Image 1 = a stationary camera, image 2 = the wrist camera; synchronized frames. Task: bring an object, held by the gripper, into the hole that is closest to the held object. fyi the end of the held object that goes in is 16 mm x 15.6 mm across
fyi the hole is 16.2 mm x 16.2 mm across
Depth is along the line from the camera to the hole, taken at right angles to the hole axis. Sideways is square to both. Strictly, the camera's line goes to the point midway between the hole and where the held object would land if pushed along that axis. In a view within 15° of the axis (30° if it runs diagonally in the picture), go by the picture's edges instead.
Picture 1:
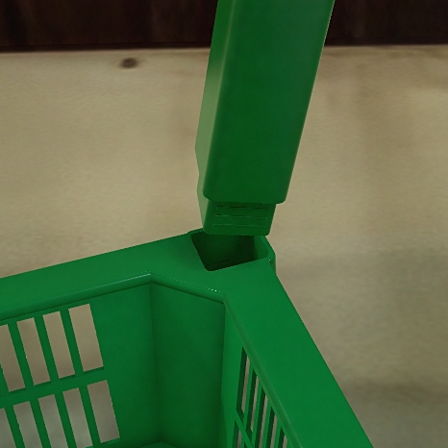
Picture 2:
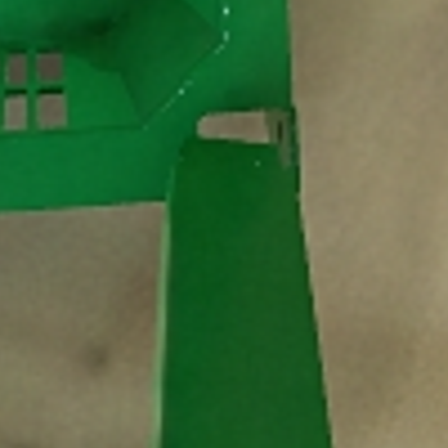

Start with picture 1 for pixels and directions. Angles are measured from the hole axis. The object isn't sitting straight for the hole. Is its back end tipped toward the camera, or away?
Toward

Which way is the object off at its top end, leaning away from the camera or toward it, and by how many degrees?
Toward the camera, 4°

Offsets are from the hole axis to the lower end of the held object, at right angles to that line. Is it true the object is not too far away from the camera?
Yes

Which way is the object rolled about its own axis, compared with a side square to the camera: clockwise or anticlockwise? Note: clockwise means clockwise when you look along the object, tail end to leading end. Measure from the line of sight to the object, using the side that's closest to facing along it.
anticlockwise

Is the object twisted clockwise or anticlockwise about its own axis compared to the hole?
clockwise

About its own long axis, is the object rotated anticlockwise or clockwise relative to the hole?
clockwise

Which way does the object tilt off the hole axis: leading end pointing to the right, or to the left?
left
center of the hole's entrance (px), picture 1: (229, 244)
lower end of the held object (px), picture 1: (232, 213)
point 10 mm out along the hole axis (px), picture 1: (226, 211)
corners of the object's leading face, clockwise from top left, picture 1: (196, 191), (260, 194), (270, 236), (203, 234)
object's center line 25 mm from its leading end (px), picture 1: (250, 125)
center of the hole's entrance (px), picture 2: (245, 156)
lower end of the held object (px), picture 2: (224, 180)
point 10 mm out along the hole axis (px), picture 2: (254, 172)
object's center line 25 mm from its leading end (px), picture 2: (227, 258)
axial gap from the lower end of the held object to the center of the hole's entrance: 13.0 mm
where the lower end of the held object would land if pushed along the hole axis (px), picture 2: (215, 160)
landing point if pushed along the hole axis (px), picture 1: (236, 257)

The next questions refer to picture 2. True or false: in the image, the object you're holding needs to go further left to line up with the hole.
False

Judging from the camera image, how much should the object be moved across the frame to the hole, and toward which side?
5.0 mm toward the right
